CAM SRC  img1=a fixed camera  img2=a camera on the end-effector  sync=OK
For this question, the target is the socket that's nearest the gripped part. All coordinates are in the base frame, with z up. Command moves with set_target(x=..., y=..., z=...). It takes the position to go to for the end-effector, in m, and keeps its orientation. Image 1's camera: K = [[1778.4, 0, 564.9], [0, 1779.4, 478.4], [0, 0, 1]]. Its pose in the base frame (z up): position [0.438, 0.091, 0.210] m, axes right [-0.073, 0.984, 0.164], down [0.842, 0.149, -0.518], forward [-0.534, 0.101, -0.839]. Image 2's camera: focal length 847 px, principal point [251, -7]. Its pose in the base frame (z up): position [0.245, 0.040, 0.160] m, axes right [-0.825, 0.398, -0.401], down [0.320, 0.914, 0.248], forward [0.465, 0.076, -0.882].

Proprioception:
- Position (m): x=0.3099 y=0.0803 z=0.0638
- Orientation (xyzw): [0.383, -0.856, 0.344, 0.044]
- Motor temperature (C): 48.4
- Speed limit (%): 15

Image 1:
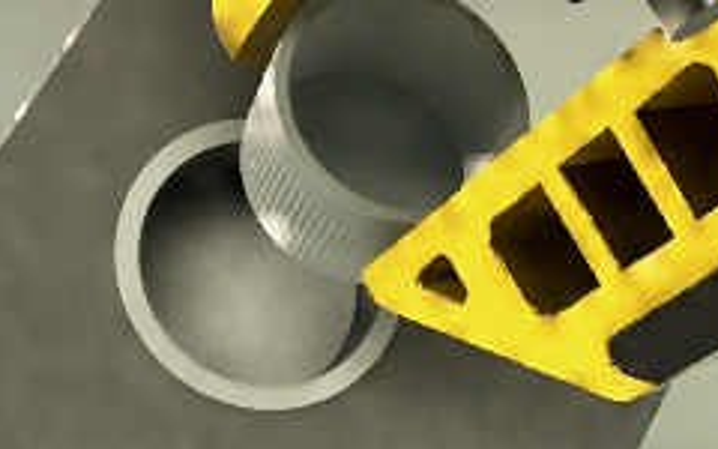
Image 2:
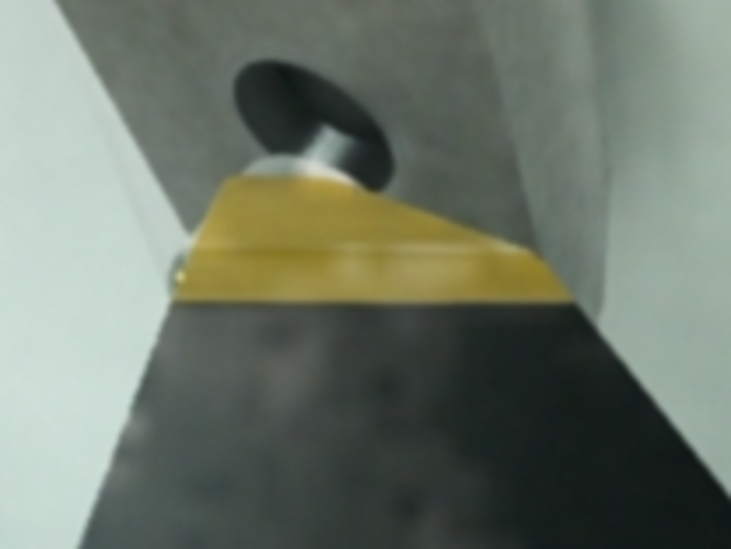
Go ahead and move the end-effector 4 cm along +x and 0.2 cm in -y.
set_target(x=0.3499, y=0.0783, z=0.0638)

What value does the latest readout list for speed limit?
15%

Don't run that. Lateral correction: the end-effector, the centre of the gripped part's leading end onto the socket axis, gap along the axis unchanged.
set_target(x=0.3185, y=0.0749, z=0.0620)
